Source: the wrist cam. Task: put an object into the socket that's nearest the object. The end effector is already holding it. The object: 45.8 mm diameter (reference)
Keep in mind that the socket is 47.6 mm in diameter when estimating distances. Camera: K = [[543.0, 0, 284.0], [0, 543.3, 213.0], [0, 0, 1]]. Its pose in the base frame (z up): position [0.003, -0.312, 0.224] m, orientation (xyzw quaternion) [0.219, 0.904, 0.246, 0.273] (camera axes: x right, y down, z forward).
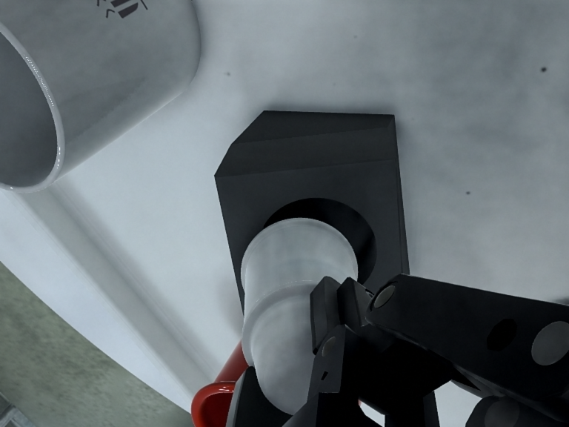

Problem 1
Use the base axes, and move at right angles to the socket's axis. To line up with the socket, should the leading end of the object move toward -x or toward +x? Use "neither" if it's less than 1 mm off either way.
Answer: -x
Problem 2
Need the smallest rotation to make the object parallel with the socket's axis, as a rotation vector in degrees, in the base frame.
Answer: [-2, 8, -1]
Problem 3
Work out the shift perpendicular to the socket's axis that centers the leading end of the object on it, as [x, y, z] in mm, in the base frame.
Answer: [-8.1, -1.5, -3.1]
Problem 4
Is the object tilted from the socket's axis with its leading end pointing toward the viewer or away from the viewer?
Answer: away
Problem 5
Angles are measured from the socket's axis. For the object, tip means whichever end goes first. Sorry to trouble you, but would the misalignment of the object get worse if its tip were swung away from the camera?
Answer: Yes
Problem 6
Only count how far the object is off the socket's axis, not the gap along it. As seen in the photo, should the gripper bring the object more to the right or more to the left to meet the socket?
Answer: It should bring it more to the right.
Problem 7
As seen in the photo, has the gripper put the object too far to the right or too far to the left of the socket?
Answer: It has put it too far to the left.
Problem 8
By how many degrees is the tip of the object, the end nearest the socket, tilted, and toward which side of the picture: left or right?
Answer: 5.3° to the left
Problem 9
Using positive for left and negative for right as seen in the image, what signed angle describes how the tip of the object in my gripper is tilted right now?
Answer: 5.3°
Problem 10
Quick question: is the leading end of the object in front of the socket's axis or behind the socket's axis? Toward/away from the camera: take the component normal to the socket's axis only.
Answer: behind
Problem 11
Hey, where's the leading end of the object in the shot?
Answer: [299, 271]
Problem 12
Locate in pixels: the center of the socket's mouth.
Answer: [316, 252]
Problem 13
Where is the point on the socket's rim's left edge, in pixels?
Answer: [257, 246]
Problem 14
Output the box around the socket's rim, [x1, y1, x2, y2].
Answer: [257, 198, 376, 301]
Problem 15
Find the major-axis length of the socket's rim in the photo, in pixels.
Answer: 120 px
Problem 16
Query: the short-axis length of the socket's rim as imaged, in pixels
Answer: 104 px
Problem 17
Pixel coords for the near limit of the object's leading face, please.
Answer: [303, 217]
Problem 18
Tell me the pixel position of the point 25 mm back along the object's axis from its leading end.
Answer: [302, 302]
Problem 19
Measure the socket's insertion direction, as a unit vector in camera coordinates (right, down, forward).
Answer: [0.08, -0.43, 0.90]
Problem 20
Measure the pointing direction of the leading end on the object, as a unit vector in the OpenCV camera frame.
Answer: [-0.02, -0.33, 0.94]
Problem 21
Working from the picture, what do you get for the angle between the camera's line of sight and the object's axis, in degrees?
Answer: 25.7 degrees
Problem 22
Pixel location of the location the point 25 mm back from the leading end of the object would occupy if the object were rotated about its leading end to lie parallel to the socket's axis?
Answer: [295, 309]
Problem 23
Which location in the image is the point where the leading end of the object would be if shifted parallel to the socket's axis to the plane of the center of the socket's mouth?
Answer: [300, 264]
